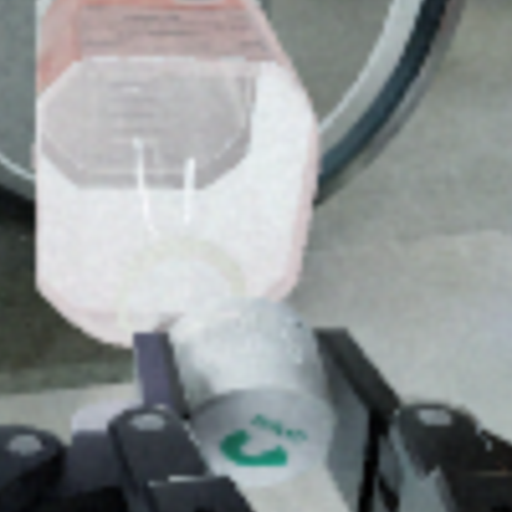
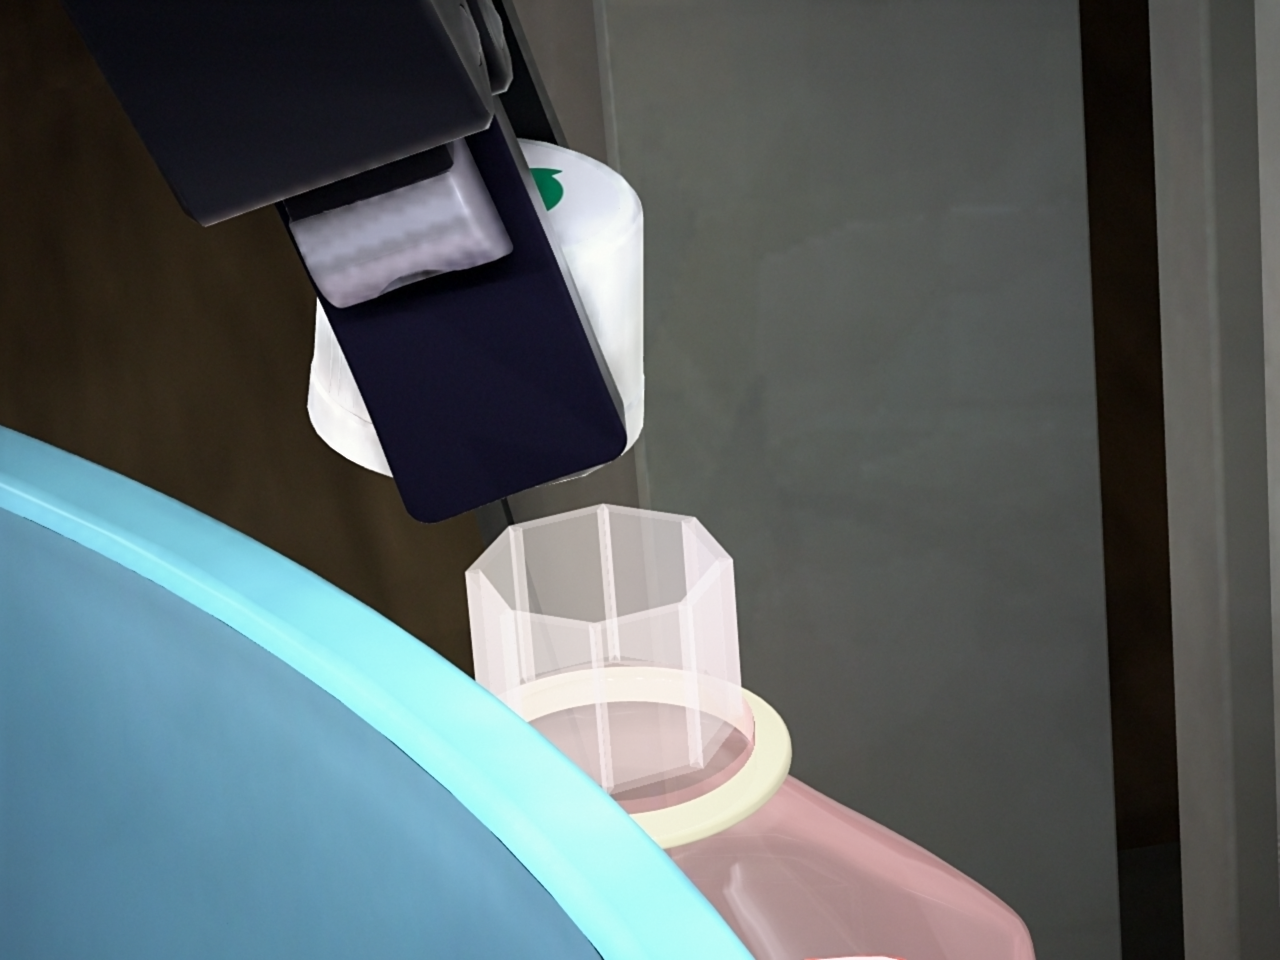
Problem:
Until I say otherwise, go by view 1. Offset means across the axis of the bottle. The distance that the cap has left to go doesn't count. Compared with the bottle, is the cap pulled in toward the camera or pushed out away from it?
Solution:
Pulled in
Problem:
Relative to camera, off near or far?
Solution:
Near
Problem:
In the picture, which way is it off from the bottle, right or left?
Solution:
right
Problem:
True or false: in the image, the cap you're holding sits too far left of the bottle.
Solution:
False
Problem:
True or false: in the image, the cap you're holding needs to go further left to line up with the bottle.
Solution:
True
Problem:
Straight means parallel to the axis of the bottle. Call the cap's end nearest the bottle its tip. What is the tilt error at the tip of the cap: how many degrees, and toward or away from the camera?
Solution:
6° toward the camera
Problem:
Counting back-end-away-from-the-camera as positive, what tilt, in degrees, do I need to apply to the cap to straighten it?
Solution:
-6 degrees
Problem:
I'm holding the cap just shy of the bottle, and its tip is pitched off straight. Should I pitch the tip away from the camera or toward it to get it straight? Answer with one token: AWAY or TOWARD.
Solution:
AWAY
